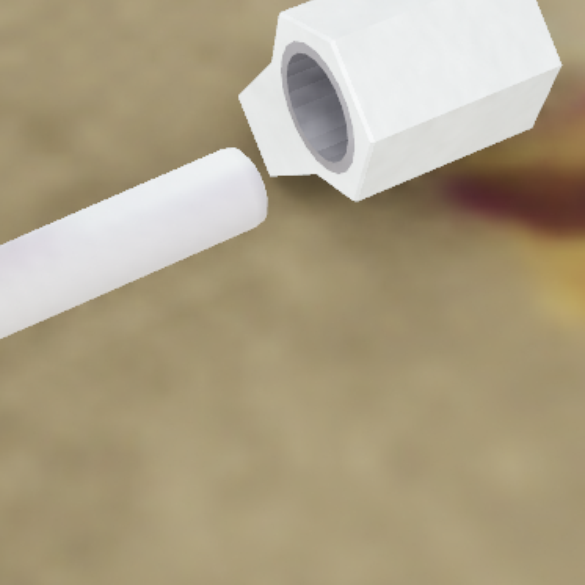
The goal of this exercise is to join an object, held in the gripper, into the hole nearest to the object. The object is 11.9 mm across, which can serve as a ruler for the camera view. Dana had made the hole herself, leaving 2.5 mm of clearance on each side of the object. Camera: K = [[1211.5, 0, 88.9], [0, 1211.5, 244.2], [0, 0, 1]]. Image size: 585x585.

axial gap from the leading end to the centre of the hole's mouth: 15 mm
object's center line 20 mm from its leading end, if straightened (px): [122, 235]
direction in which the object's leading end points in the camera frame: [0.90, -0.39, 0.18]
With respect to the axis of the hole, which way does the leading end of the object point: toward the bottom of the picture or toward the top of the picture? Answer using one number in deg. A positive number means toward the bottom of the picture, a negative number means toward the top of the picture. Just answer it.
-1
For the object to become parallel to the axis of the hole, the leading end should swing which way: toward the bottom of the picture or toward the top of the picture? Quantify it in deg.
1 degree down
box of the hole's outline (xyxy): [287, 52, 347, 162]
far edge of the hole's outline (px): [295, 117]
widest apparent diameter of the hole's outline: 117 px
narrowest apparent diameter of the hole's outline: 47 px
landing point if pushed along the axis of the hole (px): [344, 144]
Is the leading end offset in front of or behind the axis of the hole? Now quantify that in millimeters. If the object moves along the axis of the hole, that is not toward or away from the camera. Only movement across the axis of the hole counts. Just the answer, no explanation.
4 mm in front
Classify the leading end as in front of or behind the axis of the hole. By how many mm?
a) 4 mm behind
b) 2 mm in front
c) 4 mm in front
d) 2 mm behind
c
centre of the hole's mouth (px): [316, 108]
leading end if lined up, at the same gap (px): [226, 144]
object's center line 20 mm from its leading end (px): [124, 238]
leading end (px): [252, 182]
